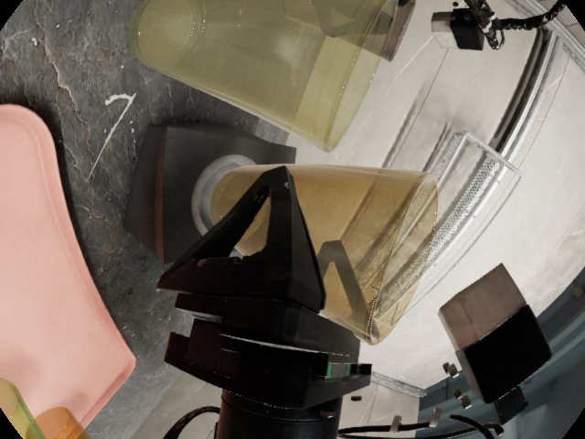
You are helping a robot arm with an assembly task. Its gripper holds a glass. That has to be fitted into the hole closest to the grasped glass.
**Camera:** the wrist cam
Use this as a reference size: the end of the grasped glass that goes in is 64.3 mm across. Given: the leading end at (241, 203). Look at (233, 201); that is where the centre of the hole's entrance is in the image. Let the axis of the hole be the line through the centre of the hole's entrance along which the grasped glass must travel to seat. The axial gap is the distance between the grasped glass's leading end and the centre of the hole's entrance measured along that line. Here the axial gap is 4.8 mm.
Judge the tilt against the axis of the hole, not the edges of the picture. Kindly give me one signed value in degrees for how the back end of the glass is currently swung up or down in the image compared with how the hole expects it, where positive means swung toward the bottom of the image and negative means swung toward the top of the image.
+2°

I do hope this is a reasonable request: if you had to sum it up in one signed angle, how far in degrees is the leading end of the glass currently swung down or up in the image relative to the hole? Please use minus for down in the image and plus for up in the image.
+2°

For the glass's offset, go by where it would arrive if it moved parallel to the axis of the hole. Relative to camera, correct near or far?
Near

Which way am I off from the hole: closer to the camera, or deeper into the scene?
Deeper into the scene.

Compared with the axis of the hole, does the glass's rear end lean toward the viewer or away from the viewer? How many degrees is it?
1 degree toward

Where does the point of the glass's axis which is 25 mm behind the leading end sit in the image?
(259, 210)

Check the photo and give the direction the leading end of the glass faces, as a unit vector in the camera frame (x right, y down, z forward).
[-0.71, -0.25, 0.66]

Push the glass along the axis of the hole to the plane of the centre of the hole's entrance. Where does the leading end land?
(238, 202)

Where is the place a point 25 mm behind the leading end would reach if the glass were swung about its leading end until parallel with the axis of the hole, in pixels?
(260, 208)
